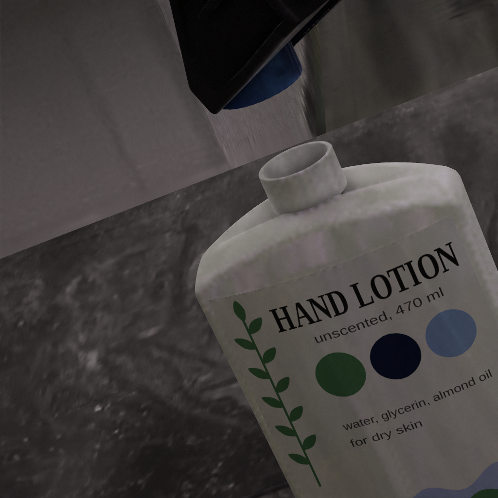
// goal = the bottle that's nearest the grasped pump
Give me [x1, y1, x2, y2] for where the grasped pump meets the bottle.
[190, 0, 430, 240]
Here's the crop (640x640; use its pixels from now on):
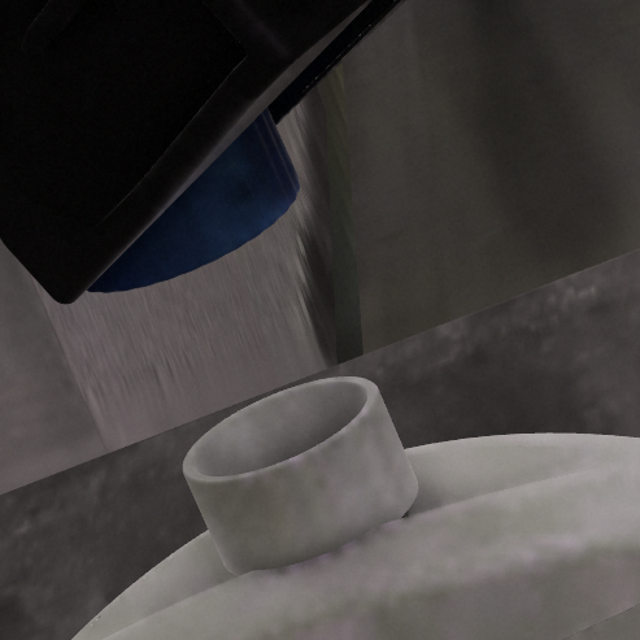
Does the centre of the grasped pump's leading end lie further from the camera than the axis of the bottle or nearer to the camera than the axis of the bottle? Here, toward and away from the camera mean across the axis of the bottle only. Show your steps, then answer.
Leading end at [187, 234], bottle at [279, 427]
Gap along the axis ≈ 29.7 mm
Pushed straight on, it lands at [279, 447]
Its miss has a component of 18.0 px nearer to the camera
Scale that way ≈ 2.71 px/mm
Offset = 18.0 / 2.71 = 6.6 mm
Final answer: nearer
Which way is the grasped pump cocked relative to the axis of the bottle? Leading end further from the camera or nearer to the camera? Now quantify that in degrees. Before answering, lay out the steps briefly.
If it were straight, the grasped pump would be seen about 73° from end-on
It's seen about 73° from end-on
Its rear end leans 73 - 73 = 0°
Final answer: 0°
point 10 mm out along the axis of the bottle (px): [248, 357]
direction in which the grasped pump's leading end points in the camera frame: [0.39, 0.85, 0.36]
